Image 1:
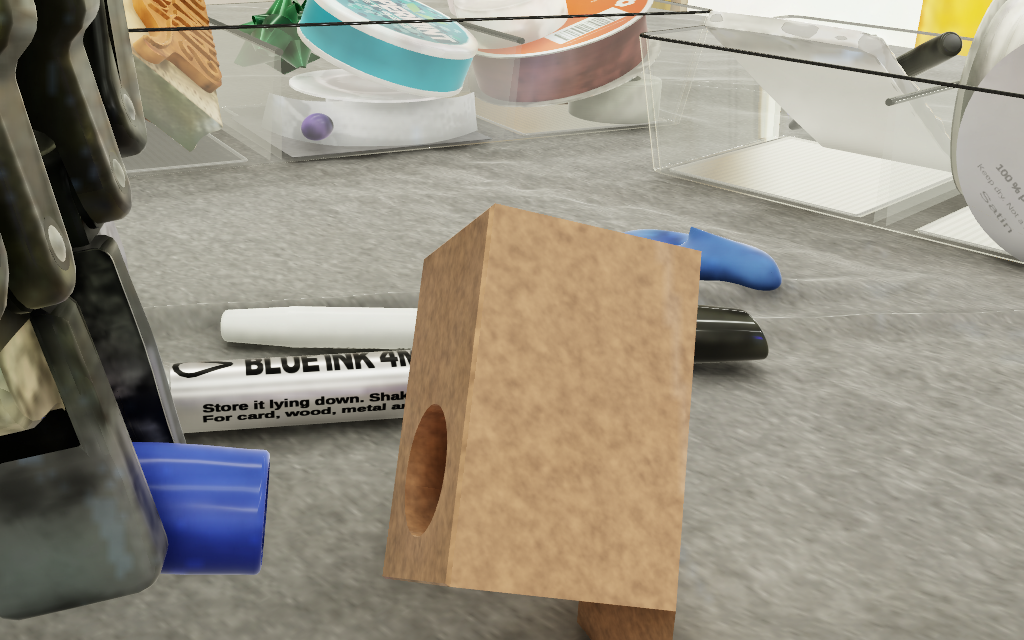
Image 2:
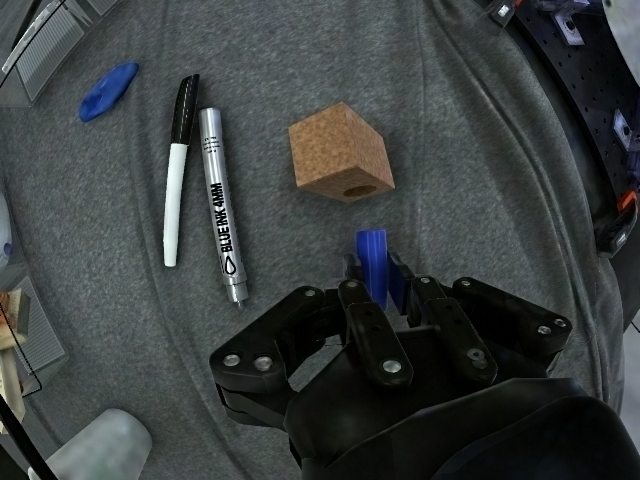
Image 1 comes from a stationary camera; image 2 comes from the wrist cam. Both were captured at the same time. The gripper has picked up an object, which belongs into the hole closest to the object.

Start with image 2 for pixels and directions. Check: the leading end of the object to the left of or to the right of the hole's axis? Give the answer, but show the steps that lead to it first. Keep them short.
Leading end at (370, 230), hole at (359, 191)
Gap along the axis ≈ 21.6 mm
Pushed straight in, it lands at (363, 194)
Its miss has a component of 2.7 px right
Scale that way ≈ 1.74 px/mm
Offset = 2.7 / 1.74 = 1.6 mm
Answer: Right
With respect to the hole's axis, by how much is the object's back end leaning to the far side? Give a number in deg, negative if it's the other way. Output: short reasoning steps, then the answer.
If it were straight, the object would be seen about 82° from end-on
It's seen about 90° from end-on
Its back end leans 90 - 82 = 8° to the far side, so its leading end points to the near side
Answer: +8
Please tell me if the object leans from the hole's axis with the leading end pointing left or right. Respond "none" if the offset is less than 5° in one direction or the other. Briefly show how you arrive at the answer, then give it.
Leading end at (370, 230)
30 mm back along its center line: (372, 282)
If it were straight, that would be at (379, 282)
The difference has a component of 7.1 px left
At about 1.74 px/mm, that's 7.1 / 1.74 = 4.1 mm
Its back end leans asin(4.1 / 30) = 8° that way, so its leading end points right
Answer: Right
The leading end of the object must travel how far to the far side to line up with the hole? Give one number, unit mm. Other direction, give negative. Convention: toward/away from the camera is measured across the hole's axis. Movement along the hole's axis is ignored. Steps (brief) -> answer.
Image 2: leading end at (370, 230), hole at (359, 191)
Image 1: leading end at (265, 512), hole at (425, 469)
Let g be the gap along the axis, d the offset away from image 2's camera, and s the offset to the right in image 2
s ≈ 1.5 mm
In image 2 it looks 23.2 mm out along the axis: 0.96 g + 0.27 d = 23.2
In image 1 it looks 8.9 mm across the axis (down is positive): 0.96 d + 0.28 s = 8.9
Solving: g = 21.7 mm, d = 8.8 mm
Answer: -8.8
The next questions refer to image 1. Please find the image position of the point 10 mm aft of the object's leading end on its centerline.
(191, 508)
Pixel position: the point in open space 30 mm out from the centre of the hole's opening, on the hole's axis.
(216, 439)
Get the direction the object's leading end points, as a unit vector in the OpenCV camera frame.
[0.98, 0.07, 0.18]
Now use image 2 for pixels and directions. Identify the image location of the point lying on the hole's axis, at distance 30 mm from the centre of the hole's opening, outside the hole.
(370, 243)
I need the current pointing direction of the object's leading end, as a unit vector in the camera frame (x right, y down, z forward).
[-0.05, -1.00, -0.02]
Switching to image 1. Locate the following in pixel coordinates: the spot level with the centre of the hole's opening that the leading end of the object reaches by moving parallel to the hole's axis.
(413, 530)
